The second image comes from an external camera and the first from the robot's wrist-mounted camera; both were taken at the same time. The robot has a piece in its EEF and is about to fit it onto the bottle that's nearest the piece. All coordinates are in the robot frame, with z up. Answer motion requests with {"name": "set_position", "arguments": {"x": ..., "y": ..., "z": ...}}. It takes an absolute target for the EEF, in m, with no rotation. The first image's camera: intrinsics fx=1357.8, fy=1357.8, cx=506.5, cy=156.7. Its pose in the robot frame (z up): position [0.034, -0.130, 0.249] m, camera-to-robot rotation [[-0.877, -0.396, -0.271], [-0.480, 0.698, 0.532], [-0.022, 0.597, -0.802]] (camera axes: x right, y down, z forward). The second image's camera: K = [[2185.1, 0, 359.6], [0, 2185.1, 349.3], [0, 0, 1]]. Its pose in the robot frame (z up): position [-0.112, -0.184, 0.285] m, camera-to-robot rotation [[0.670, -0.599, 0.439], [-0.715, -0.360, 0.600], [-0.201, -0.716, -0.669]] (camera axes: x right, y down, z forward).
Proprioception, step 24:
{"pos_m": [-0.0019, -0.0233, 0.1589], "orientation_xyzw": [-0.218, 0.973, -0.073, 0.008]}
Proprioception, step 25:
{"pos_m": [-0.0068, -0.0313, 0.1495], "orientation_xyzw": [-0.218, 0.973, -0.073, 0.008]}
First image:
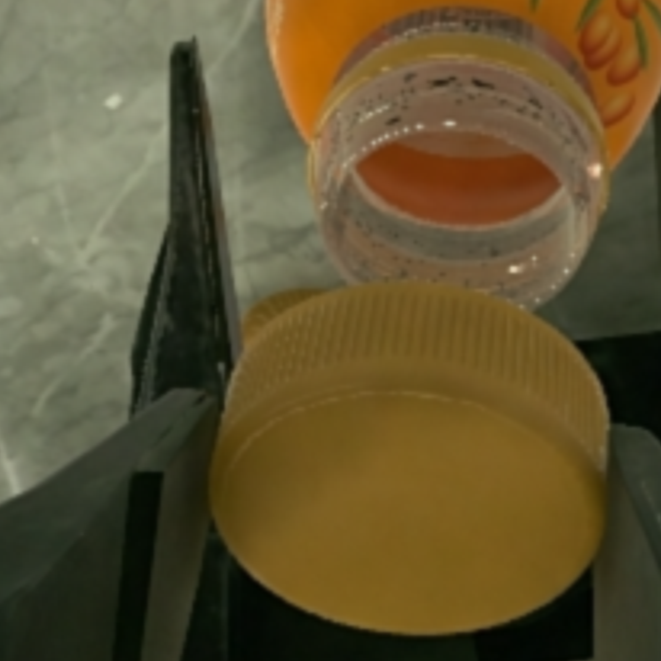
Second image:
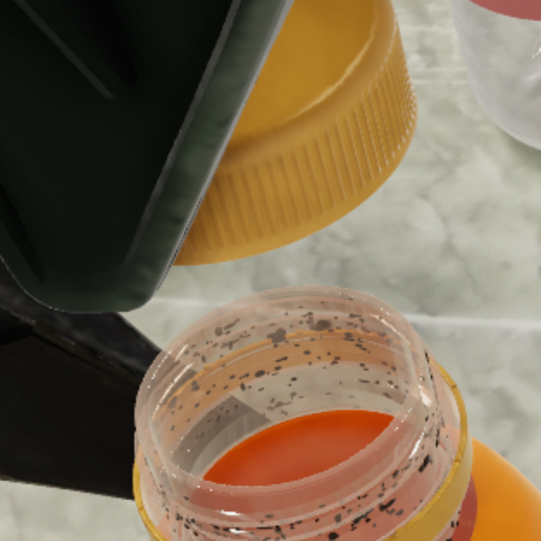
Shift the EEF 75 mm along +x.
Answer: {"name": "set_position", "arguments": {"x": 0.0682, "y": -0.0313, "z": 0.1495}}
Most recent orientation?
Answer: [-0.218, 0.973, -0.073, 0.008]
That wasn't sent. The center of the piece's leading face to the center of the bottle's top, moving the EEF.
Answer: {"name": "set_position", "arguments": {"x": -0.0096, "y": -0.0304, "z": 0.1150}}
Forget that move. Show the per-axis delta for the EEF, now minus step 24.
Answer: [-0.0049, -0.0080, -0.0094]
